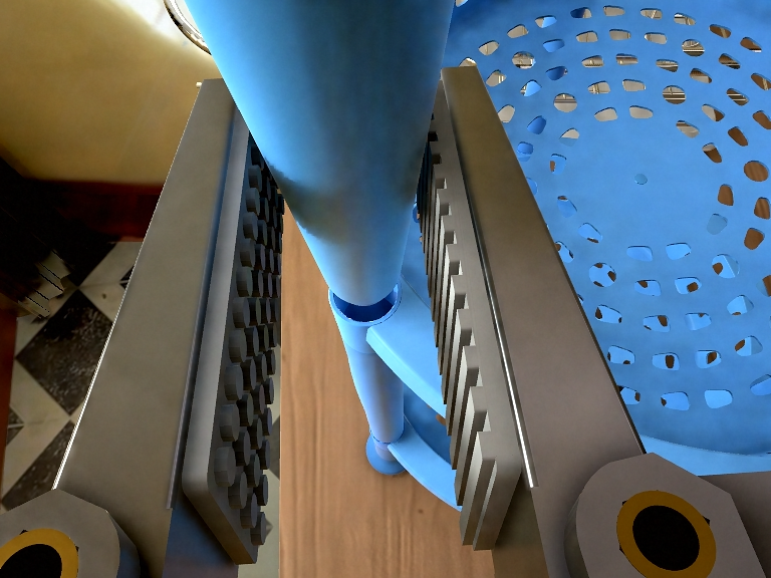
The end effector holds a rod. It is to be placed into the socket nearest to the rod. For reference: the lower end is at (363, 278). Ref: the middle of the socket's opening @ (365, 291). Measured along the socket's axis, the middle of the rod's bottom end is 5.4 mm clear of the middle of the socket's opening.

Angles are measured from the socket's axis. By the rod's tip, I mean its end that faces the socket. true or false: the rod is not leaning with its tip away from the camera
false
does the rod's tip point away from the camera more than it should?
yes
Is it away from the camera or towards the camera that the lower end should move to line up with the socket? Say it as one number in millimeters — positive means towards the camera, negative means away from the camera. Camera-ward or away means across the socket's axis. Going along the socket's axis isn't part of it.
2.3
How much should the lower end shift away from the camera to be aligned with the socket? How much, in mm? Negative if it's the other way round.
-2.3
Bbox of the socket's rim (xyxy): [334, 263, 397, 321]
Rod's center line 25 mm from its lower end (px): (361, 261)
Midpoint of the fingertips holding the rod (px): (347, 159)
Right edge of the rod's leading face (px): (391, 273)
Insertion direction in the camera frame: [0.03, 0.38, 0.92]
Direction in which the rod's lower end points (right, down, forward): [-0.01, 0.16, 0.99]
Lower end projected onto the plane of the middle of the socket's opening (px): (364, 285)
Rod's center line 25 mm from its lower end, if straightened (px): (357, 240)
